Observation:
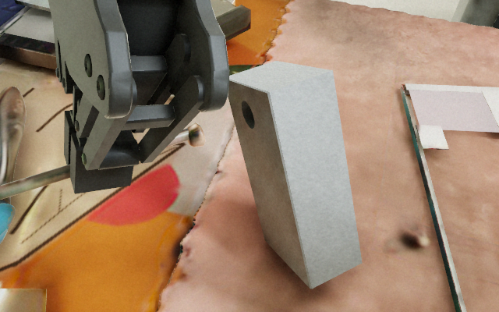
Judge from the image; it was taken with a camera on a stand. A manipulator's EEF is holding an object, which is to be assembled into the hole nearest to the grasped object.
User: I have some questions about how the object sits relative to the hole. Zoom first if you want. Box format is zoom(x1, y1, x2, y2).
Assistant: zoom(170, 70, 290, 190)
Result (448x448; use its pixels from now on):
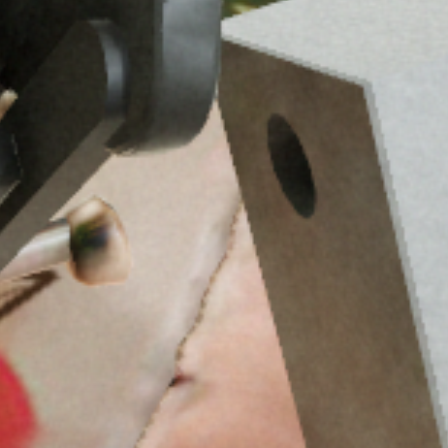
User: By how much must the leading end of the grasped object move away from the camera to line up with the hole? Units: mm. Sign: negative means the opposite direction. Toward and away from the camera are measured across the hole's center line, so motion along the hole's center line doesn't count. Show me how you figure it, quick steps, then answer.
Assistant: Leading end at (119, 235), hole at (290, 166)
Gap along the axis ≈ 16.4 mm
Pushed straight in, it lands at (267, 182)
Its miss has a component of 27.4 px further from the camera
Scale that way ≈ 3.1 px/mm
Offset = 27.4 / 3.1 = 8.8 mm
So: -8.8
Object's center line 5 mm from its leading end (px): (71, 250)
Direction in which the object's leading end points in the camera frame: [0.90, -0.31, 0.32]
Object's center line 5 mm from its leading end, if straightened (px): (72, 252)
